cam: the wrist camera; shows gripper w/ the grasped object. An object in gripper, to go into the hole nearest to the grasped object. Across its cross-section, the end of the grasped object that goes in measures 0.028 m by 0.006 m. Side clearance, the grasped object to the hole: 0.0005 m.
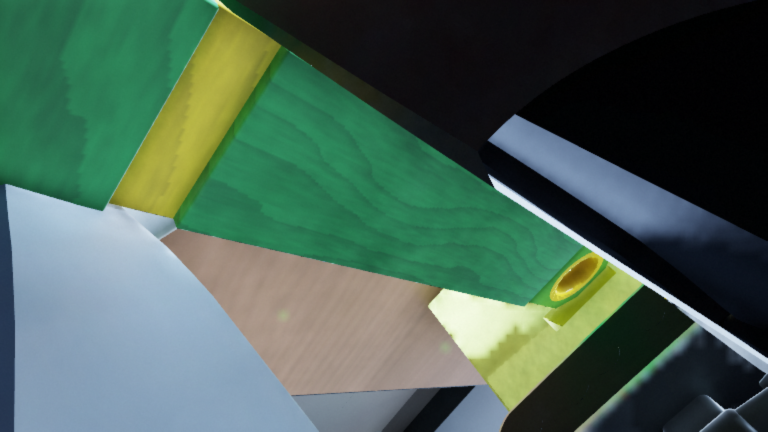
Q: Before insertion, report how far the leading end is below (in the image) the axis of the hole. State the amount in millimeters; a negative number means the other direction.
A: -5.5
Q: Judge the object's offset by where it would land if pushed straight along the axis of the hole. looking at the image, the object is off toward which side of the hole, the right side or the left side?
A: the right side
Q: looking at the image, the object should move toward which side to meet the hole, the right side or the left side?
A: the left side
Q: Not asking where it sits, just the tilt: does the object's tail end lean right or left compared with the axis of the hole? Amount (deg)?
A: Left, 3°
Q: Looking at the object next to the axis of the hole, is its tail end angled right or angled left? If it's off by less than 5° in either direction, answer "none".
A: none
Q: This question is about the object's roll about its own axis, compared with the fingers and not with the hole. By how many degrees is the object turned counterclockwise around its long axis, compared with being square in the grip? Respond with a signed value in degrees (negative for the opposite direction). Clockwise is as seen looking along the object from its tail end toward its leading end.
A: -1
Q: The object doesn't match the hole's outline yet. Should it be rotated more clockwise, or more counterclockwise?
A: It should be rotated more counterclockwise.
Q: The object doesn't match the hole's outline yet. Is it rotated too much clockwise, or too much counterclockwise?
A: It's rotated too much clockwise.
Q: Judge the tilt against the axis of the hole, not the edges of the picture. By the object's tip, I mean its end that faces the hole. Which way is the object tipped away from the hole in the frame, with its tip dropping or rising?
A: rising
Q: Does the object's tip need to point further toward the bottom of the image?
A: Yes
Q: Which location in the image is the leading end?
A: x=584, y=276
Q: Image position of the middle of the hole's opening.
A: x=578, y=295
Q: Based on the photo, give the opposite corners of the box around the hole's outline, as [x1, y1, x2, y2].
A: [543, 259, 616, 332]
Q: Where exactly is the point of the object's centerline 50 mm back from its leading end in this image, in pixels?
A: x=522, y=250
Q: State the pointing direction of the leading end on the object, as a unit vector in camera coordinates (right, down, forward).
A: [0.64, 0.23, 0.73]
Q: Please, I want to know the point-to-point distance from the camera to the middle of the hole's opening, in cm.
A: 18.5 cm
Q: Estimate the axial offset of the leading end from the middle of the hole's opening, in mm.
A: 3.4 mm
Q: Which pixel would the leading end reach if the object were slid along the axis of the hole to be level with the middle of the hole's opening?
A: x=587, y=278
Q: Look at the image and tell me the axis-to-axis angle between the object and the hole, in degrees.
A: 5°
